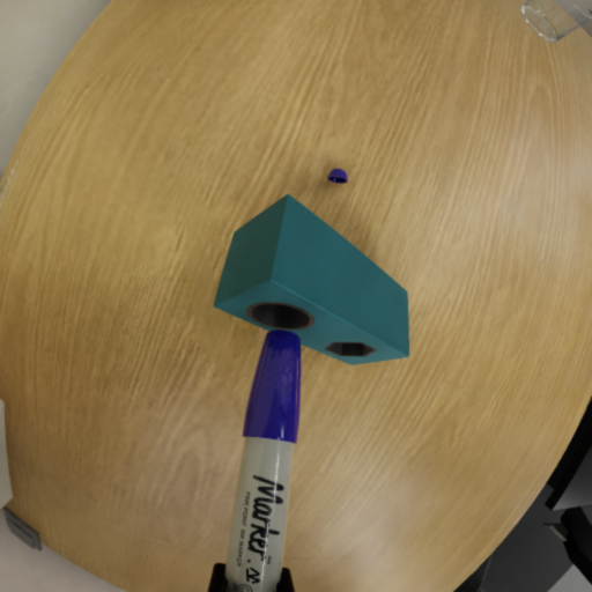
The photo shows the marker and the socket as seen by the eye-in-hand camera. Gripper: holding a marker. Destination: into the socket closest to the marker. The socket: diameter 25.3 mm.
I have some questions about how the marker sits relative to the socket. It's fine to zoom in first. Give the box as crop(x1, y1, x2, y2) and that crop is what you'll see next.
crop(120, 240, 430, 550)
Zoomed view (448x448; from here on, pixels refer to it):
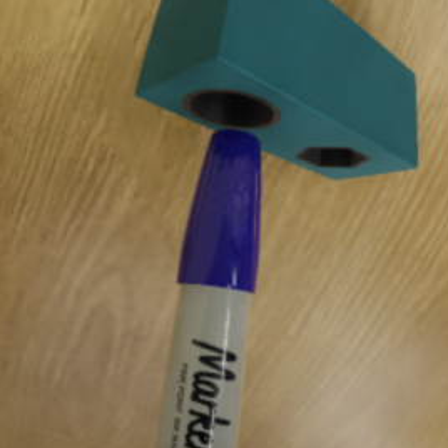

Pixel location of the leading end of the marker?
[235, 140]

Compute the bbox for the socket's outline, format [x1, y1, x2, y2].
[189, 91, 274, 126]

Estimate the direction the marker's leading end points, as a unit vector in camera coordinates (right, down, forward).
[0.10, -0.83, 0.55]

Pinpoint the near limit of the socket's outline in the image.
[233, 93]

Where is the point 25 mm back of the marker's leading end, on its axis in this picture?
[224, 221]

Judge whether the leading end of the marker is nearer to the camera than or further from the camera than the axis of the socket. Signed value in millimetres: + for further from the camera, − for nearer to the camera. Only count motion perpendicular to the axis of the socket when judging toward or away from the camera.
5.7

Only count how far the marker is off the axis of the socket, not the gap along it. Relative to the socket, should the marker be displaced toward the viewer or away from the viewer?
Toward the viewer

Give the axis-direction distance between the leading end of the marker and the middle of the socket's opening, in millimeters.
7.0

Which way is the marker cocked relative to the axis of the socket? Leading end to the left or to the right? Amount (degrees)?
0.9° left

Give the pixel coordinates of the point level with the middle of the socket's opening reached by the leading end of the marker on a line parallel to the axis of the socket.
[238, 119]

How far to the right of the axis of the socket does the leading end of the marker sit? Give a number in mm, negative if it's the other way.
2.5

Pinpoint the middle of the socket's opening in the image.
[231, 110]

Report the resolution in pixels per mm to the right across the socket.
3.4

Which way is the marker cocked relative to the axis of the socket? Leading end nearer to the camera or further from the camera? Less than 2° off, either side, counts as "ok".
Further

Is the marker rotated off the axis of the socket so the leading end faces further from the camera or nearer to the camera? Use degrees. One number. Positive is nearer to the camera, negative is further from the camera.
-6.6
